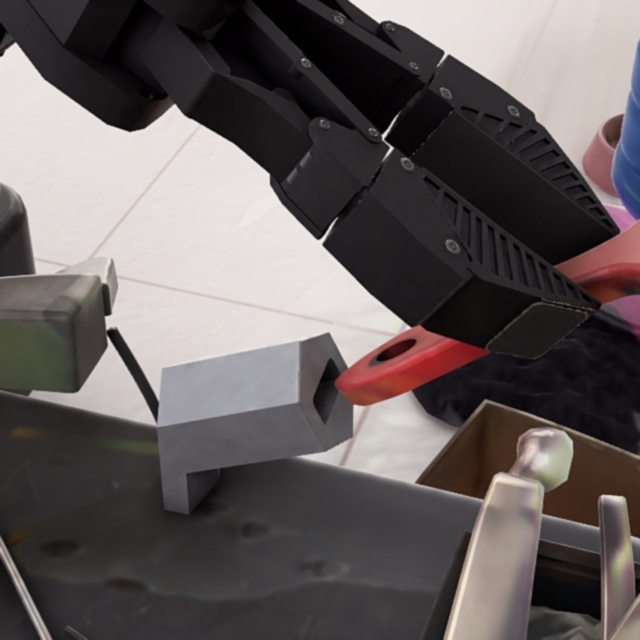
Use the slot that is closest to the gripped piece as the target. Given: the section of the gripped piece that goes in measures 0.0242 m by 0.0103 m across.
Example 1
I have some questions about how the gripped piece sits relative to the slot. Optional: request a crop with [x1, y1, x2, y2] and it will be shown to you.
[240, 240, 500, 500]
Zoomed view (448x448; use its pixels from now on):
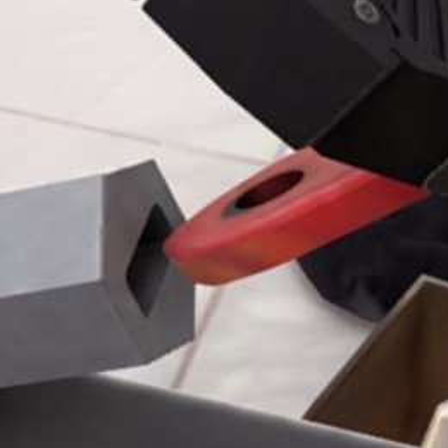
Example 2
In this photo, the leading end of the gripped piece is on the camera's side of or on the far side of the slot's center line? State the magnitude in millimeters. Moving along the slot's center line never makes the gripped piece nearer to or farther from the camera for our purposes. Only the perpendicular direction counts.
Camera's side, 1 mm
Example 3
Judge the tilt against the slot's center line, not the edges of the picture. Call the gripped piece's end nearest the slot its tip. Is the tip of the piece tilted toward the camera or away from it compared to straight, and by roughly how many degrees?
Away from the camera, 12°
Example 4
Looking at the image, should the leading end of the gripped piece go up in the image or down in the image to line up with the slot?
Up
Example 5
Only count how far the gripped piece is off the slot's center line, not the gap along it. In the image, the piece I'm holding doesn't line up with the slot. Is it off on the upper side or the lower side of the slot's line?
lower
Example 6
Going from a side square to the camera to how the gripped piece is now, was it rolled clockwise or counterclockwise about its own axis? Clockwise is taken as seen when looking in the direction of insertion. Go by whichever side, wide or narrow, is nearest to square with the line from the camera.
Counterclockwise
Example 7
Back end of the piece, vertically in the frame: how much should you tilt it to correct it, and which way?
12°, down
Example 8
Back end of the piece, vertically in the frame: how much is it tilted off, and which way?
12°, up
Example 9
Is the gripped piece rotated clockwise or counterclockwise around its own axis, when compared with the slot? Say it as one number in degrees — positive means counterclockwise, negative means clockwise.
-2
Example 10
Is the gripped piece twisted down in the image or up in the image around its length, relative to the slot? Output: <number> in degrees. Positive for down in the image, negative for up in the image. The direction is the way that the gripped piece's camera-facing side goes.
-2
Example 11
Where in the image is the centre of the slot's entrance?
x=151, y=258
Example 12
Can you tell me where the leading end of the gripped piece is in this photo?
x=175, y=260
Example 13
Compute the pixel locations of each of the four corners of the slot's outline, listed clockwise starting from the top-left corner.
x=156, y=197, x=178, y=240, x=146, y=321, x=122, y=277
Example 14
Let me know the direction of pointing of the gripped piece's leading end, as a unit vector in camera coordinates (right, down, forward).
[-0.70, 0.37, 0.61]
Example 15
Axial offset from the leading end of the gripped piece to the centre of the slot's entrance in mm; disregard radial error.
6 mm
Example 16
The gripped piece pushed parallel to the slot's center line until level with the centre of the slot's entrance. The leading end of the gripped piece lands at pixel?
x=150, y=264
